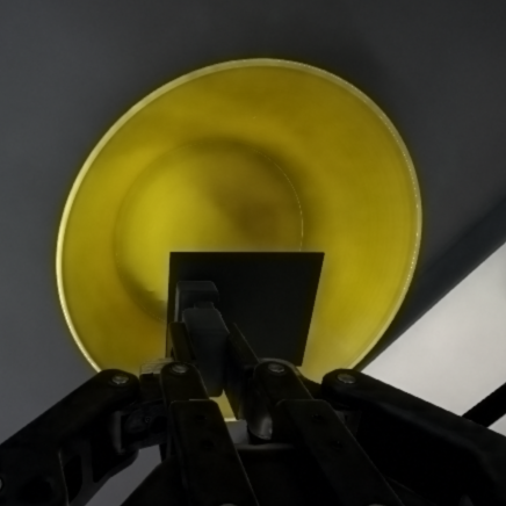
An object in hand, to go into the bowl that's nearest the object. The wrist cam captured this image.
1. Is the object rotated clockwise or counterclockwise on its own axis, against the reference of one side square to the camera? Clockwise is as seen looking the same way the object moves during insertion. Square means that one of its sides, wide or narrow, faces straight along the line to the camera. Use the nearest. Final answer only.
clockwise
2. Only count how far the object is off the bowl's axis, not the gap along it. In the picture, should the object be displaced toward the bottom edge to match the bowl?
No
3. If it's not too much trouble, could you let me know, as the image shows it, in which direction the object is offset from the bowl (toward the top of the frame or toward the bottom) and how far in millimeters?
Toward the bottom of the frame, 19.2 mm
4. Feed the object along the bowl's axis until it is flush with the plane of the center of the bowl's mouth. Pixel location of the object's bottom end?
[236, 308]
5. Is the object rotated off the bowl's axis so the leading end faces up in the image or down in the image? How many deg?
2° up
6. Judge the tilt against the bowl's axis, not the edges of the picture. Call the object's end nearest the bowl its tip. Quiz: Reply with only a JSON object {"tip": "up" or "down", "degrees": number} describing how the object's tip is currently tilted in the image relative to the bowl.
{"tip": "up", "degrees": 2}
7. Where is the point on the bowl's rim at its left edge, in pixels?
[61, 275]
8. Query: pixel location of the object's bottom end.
[239, 311]
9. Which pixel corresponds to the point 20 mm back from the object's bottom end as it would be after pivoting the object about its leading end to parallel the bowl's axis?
[252, 328]
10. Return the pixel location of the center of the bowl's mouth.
[241, 271]
